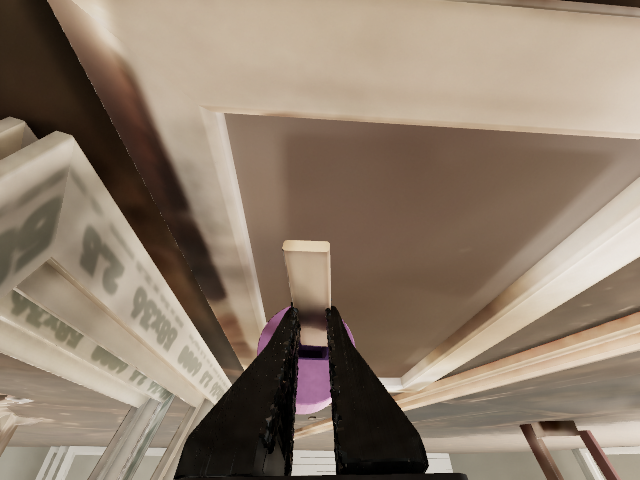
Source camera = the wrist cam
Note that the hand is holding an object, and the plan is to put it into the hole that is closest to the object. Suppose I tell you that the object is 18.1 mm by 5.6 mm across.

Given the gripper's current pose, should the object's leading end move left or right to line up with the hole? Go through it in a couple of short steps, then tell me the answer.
Leading end at [316, 341], hole at [307, 348]
Gap along the axis ≈ 11.7 mm
Pushed straight in, it lands at [314, 347]
Its miss has a component of 6.5 px right
Scale that way ≈ 1.62 px/mm
Offset = 6.5 / 1.62 = 4.0 mm
=> left

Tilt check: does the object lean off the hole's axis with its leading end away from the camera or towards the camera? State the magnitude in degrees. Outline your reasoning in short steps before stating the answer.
If it were straight, the object would be seen about 20° from end-on
It's seen about 25° from end-on
Its back end leans 25 - 20 = 5° away from the camera, so its leading end points towards the camera
=> towards, 5°

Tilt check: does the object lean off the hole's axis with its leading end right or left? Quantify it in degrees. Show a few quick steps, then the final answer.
Leading end at [316, 341]
50 mm back along its center line: [311, 291]
If it were straight, that would be at [327, 302]
The difference has a component of 18.7 px left
At about 2.19 px/mm, that's 18.7 / 2.19 = 8.5 mm
Its back end leans asin(8.5 / 50) = 10° that way, so its leading end points right
=> right, 10°

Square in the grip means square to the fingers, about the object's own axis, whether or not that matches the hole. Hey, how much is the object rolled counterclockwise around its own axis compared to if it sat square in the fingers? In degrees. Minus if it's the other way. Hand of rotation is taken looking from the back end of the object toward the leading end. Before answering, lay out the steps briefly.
Across its leading end, its midline runs from [301, 340] to [331, 342]
Square in the fingers, that would run from [300, 341] to [331, 340]
So it's rolled about 6° clockwise
=> -6

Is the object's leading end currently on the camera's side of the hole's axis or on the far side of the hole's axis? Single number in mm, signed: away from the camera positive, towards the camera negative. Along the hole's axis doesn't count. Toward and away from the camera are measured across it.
1.5

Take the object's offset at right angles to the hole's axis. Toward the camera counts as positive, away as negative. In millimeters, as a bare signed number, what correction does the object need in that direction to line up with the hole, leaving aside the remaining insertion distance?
1.5

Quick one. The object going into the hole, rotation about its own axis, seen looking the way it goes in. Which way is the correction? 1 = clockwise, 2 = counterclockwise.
2

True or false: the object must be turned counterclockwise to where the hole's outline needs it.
True
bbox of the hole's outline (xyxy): [287, 337, 326, 358]
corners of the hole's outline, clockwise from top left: [288, 337], [326, 339], [326, 358], [287, 356]
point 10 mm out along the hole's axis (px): [308, 342]
